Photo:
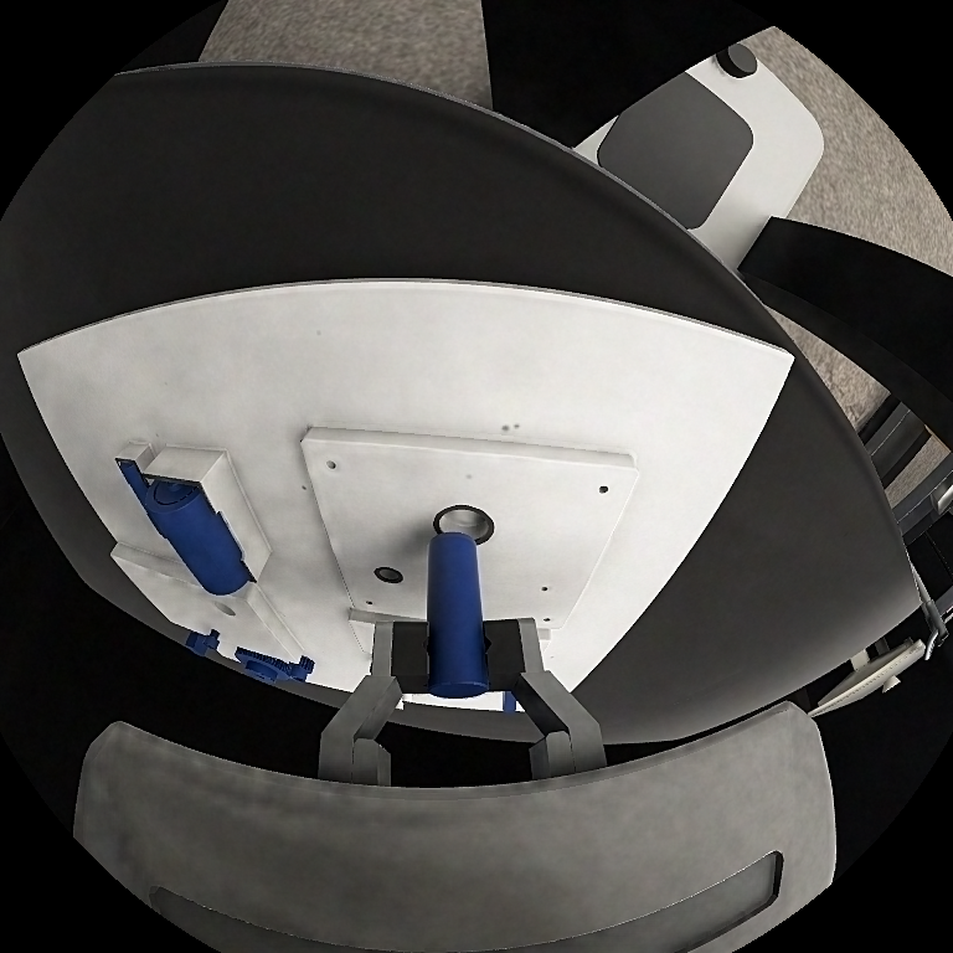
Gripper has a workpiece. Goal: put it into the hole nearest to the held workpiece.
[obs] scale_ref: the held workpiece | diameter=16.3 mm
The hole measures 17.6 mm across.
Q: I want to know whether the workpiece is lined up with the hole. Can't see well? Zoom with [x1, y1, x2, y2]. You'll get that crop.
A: [330, 430, 630, 730]
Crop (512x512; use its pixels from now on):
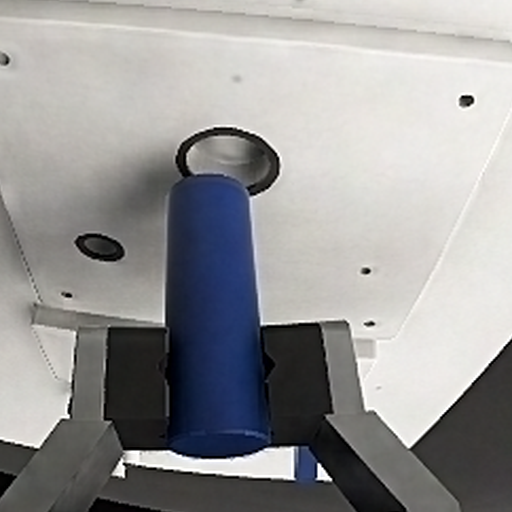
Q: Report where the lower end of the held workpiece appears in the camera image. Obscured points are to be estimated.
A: [207, 197]
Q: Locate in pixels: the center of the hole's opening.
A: [227, 164]
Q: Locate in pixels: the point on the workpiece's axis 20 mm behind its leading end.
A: [211, 285]
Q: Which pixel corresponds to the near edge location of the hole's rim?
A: [231, 135]
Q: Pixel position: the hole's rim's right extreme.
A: [269, 170]
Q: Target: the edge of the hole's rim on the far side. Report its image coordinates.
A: [224, 191]
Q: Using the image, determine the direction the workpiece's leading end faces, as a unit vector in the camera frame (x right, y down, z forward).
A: [-0.07, -0.66, 0.75]
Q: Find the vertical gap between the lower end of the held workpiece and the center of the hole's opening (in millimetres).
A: 11 mm
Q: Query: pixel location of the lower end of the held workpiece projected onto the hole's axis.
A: [223, 204]
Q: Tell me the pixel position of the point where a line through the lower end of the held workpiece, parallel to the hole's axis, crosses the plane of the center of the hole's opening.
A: [213, 157]
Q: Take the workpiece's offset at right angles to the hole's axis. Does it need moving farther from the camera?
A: Yes.
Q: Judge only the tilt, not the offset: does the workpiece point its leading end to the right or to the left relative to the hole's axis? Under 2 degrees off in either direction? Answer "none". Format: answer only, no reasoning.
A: left
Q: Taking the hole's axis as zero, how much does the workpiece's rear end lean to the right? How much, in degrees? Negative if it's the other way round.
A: 7.5
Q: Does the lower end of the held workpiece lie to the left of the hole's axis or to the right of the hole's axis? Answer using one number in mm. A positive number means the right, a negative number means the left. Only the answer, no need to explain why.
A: -3
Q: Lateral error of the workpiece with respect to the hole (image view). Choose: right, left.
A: Left
